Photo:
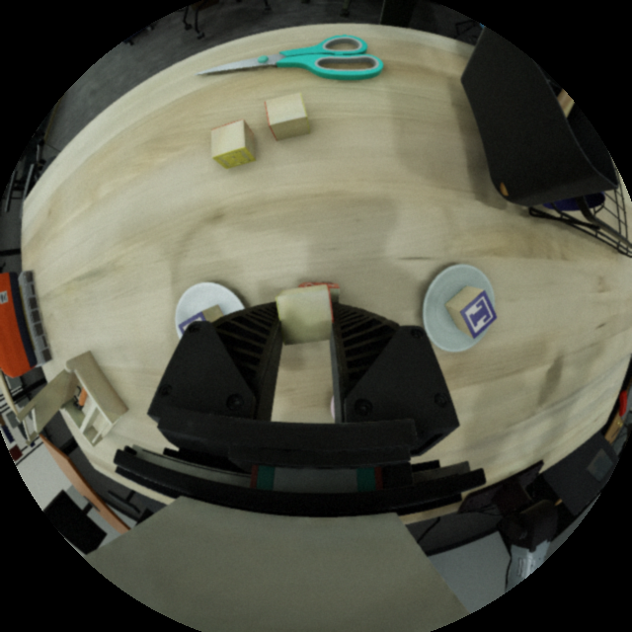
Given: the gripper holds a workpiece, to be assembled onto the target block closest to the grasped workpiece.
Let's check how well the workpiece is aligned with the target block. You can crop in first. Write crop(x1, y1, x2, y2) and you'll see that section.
crop(250, 240, 360, 350)
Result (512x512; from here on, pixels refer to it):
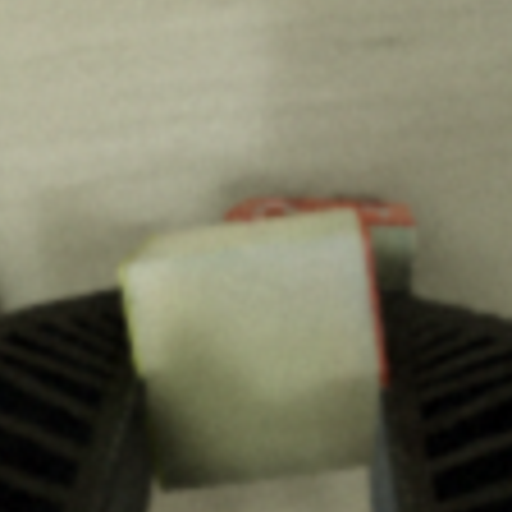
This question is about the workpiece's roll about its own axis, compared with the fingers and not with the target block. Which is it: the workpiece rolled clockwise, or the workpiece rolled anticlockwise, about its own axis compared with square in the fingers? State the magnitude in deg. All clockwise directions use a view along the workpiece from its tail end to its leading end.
anticlockwise, 9.3 degrees
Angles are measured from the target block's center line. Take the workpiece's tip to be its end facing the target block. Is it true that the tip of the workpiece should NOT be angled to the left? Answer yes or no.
yes
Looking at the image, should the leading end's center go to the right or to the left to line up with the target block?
right
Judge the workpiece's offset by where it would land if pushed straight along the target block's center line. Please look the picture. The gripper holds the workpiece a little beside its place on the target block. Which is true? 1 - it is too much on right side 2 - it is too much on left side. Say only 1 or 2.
2
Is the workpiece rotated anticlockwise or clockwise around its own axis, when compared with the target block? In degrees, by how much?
anticlockwise, 9.1 degrees
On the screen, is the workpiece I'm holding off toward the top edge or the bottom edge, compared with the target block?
top
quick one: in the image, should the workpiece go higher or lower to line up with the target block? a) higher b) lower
b
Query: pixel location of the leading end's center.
(269, 317)
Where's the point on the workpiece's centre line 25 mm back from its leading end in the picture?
(261, 358)
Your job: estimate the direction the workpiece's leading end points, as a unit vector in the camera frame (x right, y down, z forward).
[0.00, -0.23, 0.97]
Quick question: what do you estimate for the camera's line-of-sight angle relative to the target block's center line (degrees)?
11.8 degrees
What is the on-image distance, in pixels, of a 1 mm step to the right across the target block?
6.5
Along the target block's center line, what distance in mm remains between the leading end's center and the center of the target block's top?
Unclear from nearly end-on: roughly 3 to 20 mm. A look from the side would help.
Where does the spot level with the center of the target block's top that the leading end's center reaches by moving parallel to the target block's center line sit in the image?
(273, 308)
